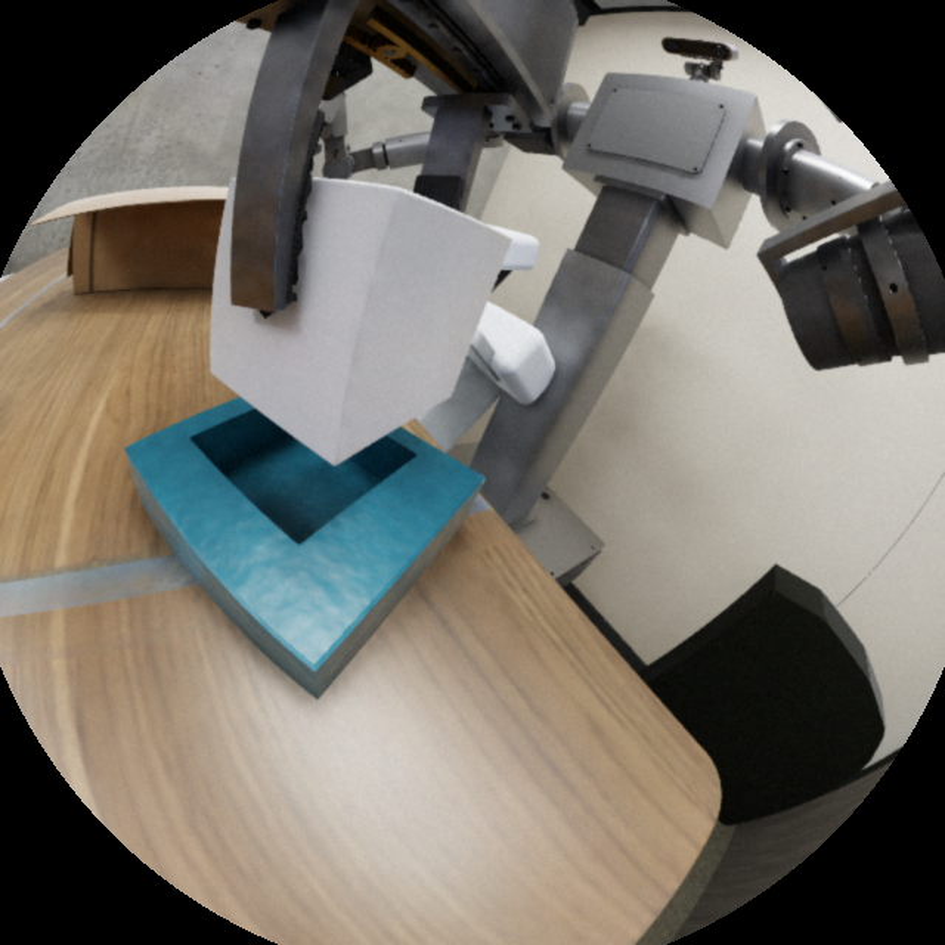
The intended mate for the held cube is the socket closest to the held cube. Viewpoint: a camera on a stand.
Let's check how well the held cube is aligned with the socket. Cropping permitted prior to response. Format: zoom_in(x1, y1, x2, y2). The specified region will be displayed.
zoom_in(30, 180, 550, 700)
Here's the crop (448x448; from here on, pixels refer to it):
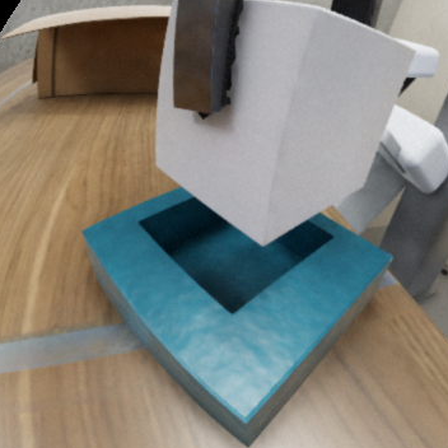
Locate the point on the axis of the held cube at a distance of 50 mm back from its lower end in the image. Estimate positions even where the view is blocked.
(289, 53)
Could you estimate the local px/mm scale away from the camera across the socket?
1.3
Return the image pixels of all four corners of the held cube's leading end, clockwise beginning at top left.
(155, 166), (263, 136), (363, 187), (263, 248)
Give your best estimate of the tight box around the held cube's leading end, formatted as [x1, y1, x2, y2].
[155, 136, 363, 248]
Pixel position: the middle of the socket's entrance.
(236, 228)
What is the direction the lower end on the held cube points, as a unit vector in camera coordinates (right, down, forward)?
[-0.34, 0.75, 0.57]
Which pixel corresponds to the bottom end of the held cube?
(261, 174)
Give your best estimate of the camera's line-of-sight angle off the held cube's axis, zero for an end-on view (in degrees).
63 degrees
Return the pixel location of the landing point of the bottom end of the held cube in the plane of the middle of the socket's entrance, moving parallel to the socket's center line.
(253, 233)
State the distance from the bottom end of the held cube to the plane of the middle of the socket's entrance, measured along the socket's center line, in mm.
30.6 mm
